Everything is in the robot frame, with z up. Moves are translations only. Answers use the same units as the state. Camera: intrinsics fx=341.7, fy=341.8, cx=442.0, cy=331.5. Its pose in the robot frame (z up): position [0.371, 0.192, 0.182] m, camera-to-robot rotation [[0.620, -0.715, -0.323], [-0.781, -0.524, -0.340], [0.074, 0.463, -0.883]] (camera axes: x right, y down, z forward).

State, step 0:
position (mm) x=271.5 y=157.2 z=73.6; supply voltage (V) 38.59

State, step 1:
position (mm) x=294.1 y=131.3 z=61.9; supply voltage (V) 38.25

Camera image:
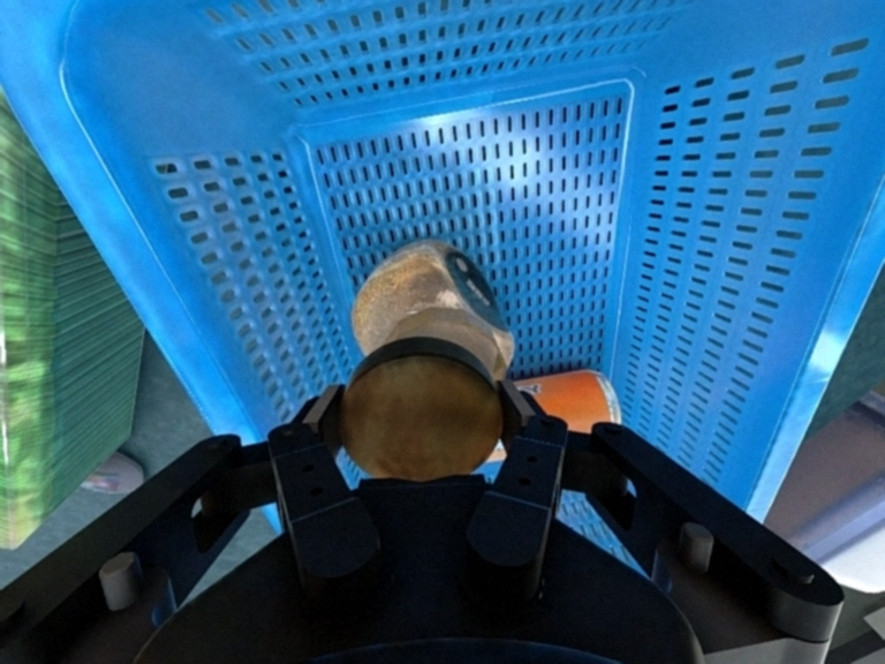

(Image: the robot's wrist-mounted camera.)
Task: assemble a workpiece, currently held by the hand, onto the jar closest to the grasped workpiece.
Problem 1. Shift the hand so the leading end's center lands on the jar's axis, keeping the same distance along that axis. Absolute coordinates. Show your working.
Now at x=294.1 y=131.3 z=61.9
Move by x=12.1 y=-3.0 z=0.0
x: 294.1 + 12.1 = 306.2
y: 131.3 - 3.0 = 128.3
z: 61.9 + 0.0 = 61.9
Answer: x=306.2 y=128.3 z=61.9
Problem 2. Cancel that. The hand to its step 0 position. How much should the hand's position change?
x=-22.6 y=25.9 z=11.7
